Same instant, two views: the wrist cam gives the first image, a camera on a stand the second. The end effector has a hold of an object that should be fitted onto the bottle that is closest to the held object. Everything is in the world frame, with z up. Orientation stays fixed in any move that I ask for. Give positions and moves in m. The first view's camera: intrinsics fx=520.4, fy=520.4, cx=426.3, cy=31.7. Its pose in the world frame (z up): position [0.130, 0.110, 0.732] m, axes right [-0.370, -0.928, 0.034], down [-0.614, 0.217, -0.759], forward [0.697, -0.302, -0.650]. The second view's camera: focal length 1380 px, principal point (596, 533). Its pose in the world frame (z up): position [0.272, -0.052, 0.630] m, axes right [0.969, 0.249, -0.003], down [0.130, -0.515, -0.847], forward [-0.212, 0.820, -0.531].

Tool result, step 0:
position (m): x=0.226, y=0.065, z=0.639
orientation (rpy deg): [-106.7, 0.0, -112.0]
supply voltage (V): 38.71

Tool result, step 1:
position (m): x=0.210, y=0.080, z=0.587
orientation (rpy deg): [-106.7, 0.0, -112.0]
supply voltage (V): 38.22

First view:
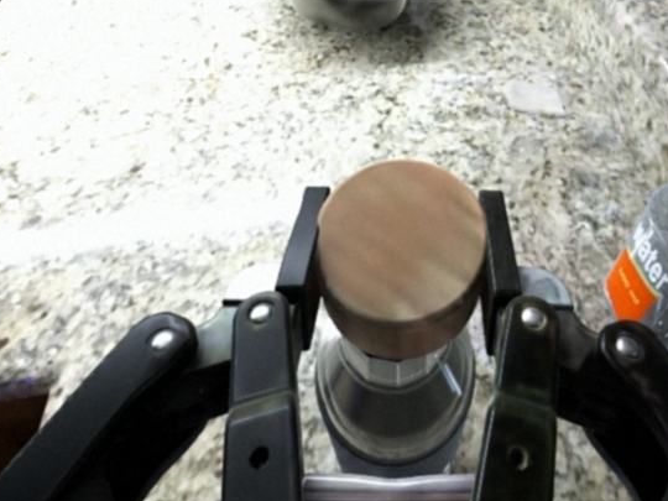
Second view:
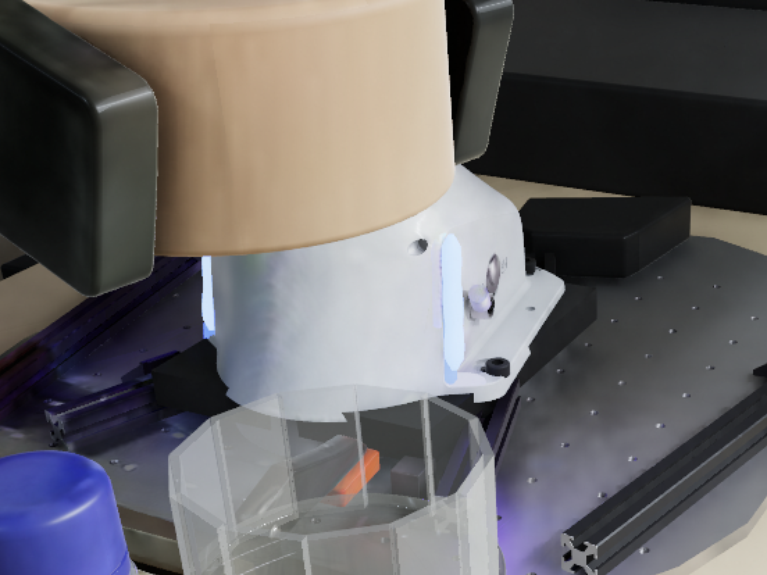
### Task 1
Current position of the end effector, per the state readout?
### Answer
x=0.210, y=0.080, z=0.587

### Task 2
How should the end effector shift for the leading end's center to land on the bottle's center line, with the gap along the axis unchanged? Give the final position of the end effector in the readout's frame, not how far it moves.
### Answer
x=0.216, y=0.080, z=0.587
